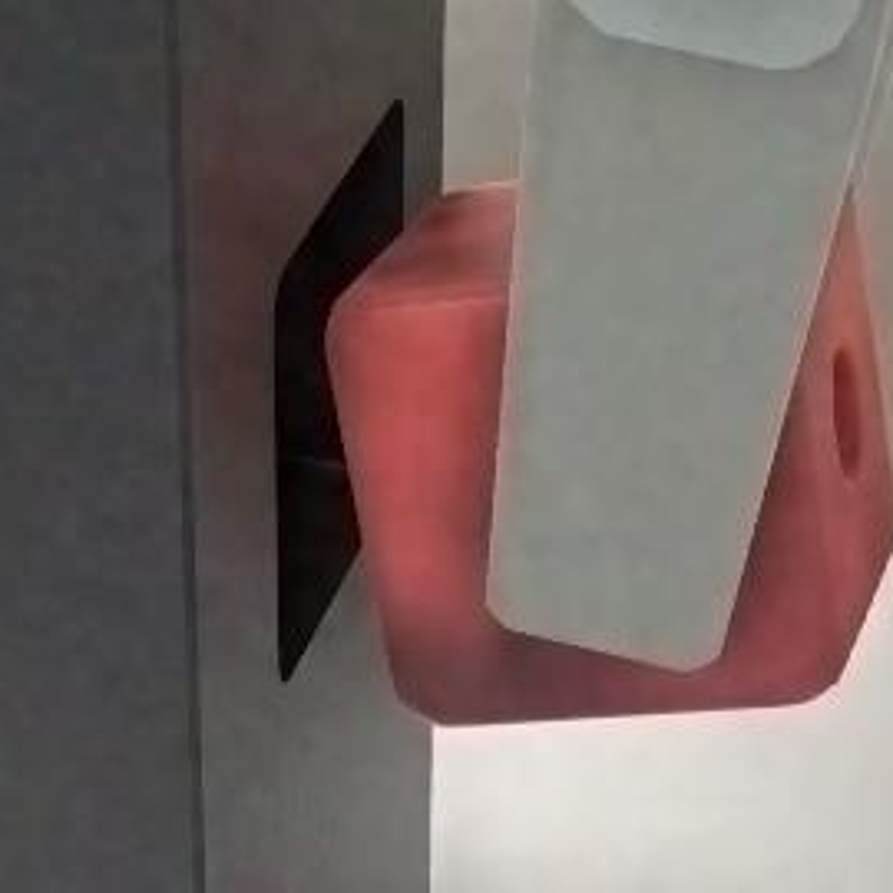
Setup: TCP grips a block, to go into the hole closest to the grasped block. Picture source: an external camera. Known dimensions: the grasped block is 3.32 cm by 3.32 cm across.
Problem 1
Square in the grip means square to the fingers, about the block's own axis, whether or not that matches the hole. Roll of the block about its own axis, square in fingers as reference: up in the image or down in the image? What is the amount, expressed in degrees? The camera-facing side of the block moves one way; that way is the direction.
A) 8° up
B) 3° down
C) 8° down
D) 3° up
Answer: A

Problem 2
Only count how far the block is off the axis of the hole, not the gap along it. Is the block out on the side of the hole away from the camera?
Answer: Yes

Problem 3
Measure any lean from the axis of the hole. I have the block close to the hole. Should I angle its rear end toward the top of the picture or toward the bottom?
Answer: Bottom

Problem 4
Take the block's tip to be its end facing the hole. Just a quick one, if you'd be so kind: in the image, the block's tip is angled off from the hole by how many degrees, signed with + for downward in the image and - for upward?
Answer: +13°

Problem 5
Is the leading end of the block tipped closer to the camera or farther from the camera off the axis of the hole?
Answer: farther

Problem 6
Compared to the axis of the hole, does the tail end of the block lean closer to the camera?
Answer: yes

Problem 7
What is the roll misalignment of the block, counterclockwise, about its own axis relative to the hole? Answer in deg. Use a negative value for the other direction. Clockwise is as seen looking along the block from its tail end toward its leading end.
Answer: -10

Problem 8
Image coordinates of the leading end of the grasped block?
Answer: (410, 455)

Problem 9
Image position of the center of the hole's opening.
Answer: (342, 388)

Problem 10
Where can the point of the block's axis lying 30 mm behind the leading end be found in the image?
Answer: (804, 418)

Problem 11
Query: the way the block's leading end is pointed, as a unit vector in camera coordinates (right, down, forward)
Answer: [-0.93, 0.05, 0.35]

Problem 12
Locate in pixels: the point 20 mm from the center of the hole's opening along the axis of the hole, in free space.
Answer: (603, 423)

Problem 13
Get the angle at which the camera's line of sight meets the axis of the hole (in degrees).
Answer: 76°

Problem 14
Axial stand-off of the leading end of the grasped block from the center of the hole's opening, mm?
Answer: 6 mm

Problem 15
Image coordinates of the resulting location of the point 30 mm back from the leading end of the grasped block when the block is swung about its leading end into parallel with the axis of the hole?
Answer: (806, 511)

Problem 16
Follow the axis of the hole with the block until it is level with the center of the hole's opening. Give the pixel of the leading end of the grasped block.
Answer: (339, 445)
